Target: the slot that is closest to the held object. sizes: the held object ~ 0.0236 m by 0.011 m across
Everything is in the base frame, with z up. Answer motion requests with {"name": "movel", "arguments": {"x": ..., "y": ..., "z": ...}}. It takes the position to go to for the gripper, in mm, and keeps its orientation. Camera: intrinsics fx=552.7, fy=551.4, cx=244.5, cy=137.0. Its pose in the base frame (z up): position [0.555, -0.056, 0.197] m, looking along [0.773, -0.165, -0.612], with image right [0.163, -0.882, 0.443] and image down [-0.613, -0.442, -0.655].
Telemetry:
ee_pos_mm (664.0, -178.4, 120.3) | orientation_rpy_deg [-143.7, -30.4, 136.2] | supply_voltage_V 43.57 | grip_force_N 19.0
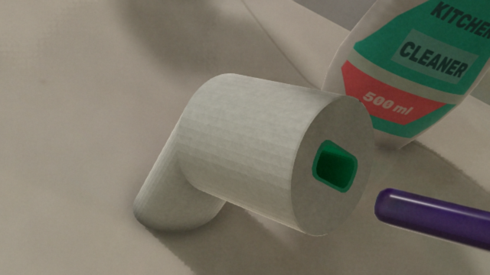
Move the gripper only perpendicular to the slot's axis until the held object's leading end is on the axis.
{"name": "movel", "arguments": {"x": 672.3, "y": -182.0, "z": 124.0}}
